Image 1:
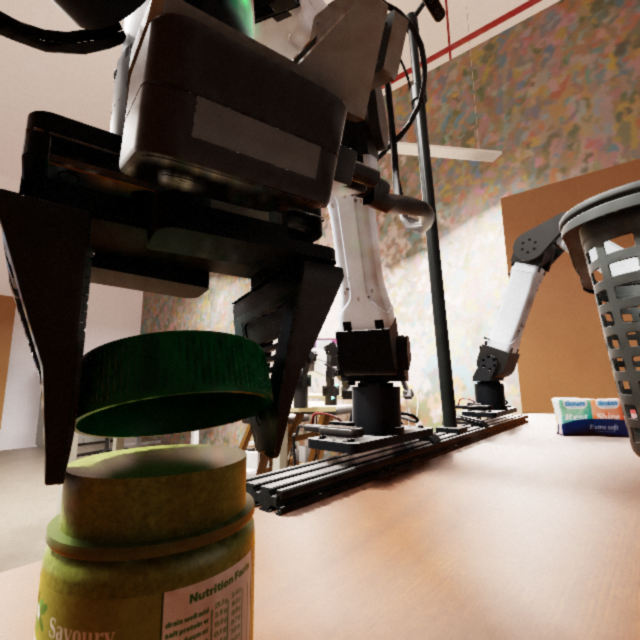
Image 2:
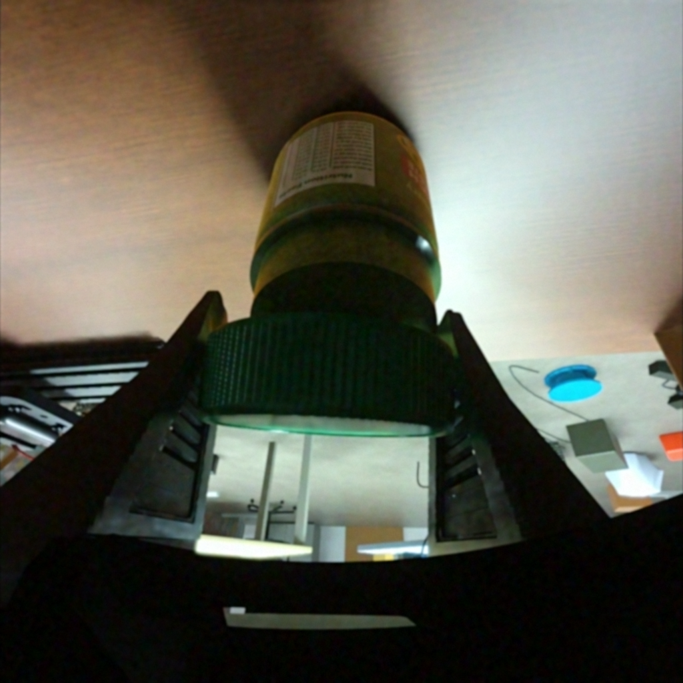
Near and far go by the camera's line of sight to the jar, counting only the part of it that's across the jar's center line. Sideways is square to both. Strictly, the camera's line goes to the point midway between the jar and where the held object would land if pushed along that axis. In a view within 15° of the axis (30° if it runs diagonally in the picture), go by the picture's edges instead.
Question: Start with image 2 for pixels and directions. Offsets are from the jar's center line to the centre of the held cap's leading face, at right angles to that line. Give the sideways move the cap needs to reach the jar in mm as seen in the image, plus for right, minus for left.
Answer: +3.4 mm
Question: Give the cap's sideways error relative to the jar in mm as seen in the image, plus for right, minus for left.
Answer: -3.4 mm
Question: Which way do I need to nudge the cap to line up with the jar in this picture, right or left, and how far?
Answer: Right, 3.4 mm
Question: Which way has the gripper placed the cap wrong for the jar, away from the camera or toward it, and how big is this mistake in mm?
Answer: Toward the camera, 7.0 mm.
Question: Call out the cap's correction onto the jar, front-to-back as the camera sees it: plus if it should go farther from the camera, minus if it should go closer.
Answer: +7.0 mm
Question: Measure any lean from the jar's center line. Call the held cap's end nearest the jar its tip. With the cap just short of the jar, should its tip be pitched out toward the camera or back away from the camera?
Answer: Back away from the camera
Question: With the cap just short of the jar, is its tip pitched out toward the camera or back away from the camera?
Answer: Out toward the camera
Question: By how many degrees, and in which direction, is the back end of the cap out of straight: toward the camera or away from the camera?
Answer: 17°, away from the camera
